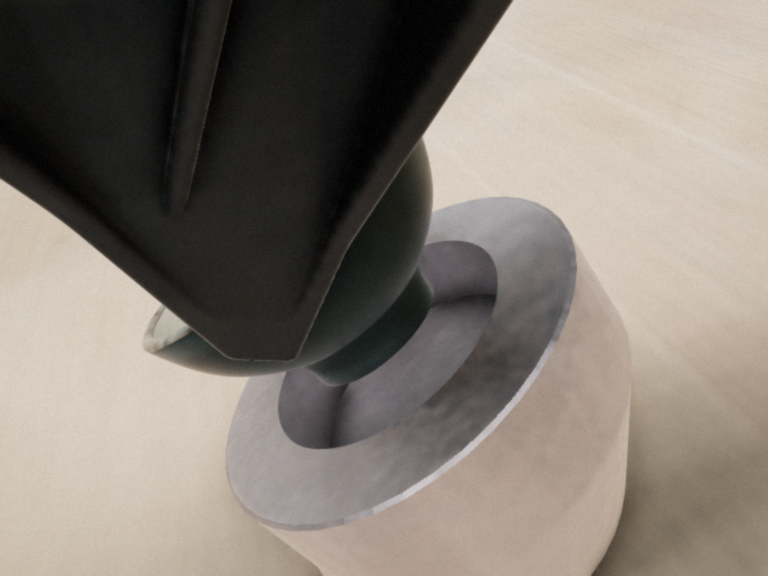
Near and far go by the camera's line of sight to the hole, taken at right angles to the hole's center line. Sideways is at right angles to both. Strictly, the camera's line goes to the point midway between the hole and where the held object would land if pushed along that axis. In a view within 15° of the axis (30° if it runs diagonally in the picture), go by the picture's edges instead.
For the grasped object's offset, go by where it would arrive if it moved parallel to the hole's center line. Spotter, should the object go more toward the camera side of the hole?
No

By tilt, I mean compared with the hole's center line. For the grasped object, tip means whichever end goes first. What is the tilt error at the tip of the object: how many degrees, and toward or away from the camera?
6° toward the camera
